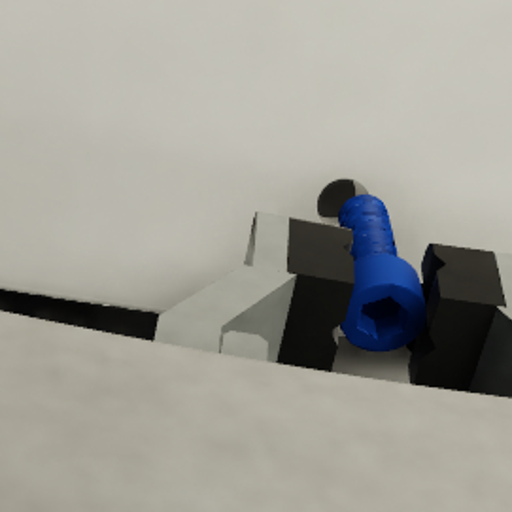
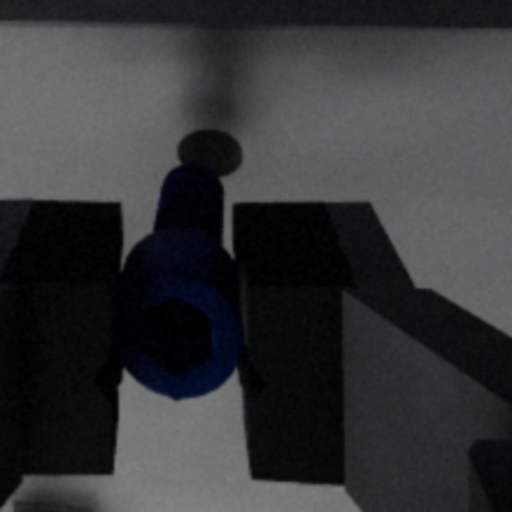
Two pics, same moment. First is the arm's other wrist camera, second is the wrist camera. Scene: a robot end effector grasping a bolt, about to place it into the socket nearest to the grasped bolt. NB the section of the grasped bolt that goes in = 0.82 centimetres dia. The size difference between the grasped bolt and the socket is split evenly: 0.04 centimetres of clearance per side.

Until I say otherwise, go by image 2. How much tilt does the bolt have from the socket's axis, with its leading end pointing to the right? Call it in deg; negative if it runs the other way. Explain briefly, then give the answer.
Leading end at [192, 191]
20 mm back along its center line: [181, 284]
If it were straight, that would be at [185, 346]
The difference has a component of 5.3 px to the left
At about 9.41 px/mm, that's 5.3 / 9.41 = 0.6 mm
Its tail end leans asin(0.6 / 20) = 2° that way, so its leading end points to the right
Final answer: 2
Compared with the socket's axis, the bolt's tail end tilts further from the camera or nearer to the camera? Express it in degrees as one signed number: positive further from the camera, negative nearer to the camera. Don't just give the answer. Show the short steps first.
If it were straight, the bolt would be seen about 50° from end-on
It's seen about 27° from end-on
Its tail end leans 50 - 27 = 23° nearer to the camera, so its leading end points further from the camera
Final answer: -23
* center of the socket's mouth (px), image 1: [343, 206]
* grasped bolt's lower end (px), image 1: [363, 215]
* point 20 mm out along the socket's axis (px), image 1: [365, 227]
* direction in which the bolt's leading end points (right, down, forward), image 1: [-0.09, -0.37, 0.92]
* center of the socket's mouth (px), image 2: [210, 154]
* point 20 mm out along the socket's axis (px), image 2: [206, 291]
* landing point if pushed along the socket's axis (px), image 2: [194, 152]
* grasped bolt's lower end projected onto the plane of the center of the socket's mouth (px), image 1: [356, 209]
